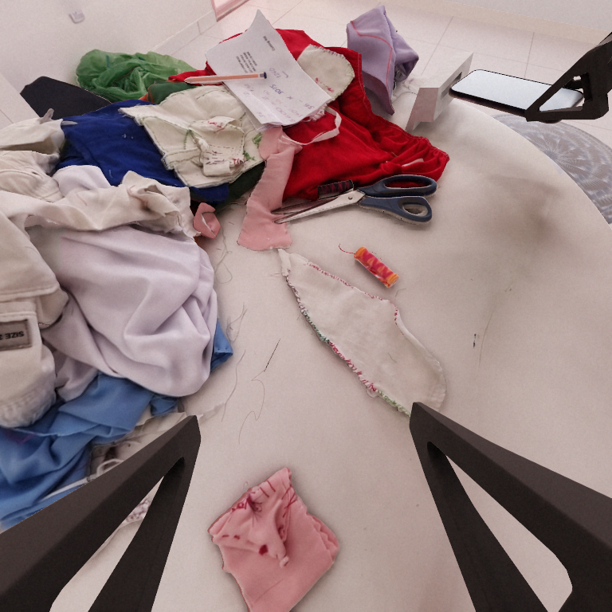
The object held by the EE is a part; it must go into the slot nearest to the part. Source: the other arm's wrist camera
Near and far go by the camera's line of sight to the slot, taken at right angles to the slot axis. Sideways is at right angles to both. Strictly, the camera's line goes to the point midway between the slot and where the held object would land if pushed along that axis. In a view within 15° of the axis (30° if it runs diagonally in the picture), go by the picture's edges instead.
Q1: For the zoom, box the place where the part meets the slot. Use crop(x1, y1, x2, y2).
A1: crop(402, 0, 612, 210)
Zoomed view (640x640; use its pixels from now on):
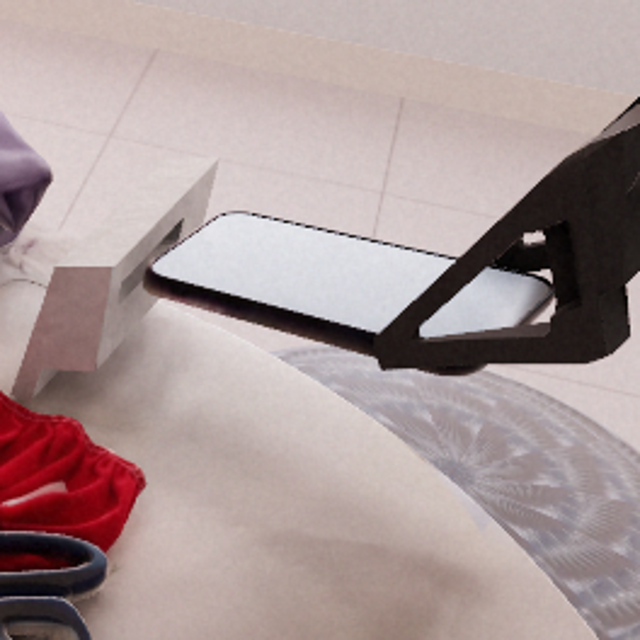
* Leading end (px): (177, 247)
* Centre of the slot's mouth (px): (151, 261)
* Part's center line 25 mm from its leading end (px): (223, 258)
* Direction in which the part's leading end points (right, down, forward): [-0.67, -0.61, 0.42]
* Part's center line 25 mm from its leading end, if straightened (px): (230, 246)
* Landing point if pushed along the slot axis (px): (154, 247)

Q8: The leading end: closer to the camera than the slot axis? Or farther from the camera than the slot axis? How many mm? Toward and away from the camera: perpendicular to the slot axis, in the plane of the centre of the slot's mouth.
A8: Hard to tell from this view: probably between 4.0 mm closer and 15.0 mm farther. A closer look or another angle would help.

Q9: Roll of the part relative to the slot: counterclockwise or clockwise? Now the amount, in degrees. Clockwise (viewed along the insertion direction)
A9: 0.4° counterclockwise

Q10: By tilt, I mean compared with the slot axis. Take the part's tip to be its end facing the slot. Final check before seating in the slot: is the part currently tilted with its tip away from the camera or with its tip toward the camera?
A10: It is tilted with its tip 7.8° away from the camera.

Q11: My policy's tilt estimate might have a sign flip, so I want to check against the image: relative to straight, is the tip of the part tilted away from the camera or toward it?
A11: The tip is tilted away from the camera.

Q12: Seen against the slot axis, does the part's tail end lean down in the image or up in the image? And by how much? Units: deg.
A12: 10.5° down

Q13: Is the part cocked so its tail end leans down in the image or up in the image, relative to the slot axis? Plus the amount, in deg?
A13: 10.5° down
